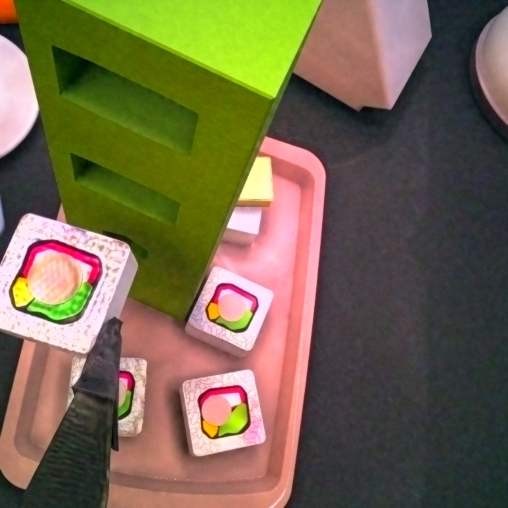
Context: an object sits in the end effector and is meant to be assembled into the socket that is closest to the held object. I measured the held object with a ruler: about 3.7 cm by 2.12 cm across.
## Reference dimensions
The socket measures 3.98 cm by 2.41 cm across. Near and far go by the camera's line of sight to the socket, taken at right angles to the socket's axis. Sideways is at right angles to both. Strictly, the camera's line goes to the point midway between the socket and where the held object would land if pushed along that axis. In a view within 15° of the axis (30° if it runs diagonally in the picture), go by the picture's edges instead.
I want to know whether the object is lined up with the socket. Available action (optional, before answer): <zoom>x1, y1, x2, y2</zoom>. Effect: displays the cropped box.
<zoom>0, 110, 280, 390</zoom>
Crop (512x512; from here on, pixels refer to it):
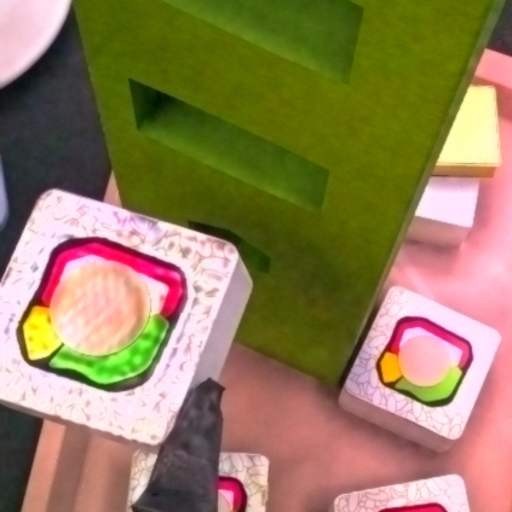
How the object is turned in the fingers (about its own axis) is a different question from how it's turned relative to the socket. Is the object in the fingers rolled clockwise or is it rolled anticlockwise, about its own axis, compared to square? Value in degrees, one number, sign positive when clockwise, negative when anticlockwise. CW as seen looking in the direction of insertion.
-1
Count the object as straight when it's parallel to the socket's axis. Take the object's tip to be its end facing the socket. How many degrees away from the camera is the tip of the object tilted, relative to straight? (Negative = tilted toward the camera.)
-4°
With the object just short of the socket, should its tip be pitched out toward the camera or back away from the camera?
Back away from the camera
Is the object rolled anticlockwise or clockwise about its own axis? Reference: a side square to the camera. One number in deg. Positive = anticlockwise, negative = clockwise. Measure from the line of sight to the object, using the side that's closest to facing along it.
18
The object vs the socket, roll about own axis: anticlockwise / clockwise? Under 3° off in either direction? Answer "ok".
Anticlockwise
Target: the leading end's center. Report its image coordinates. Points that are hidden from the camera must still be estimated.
(155, 231)
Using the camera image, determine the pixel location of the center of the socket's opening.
(229, 149)
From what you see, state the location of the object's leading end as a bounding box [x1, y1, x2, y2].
[46, 184, 255, 275]
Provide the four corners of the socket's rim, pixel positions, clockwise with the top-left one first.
(127, 75), (330, 168), (320, 216), (137, 132)
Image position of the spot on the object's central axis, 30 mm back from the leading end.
(92, 385)
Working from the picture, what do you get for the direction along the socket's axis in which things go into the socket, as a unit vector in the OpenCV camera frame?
[0.37, -0.85, 0.37]
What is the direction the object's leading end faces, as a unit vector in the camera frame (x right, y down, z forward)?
[0.29, -0.91, 0.28]
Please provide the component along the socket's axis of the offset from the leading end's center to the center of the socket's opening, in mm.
20.7 mm
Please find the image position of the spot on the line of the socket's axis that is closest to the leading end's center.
(178, 241)
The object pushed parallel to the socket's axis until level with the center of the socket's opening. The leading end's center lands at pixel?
(206, 140)
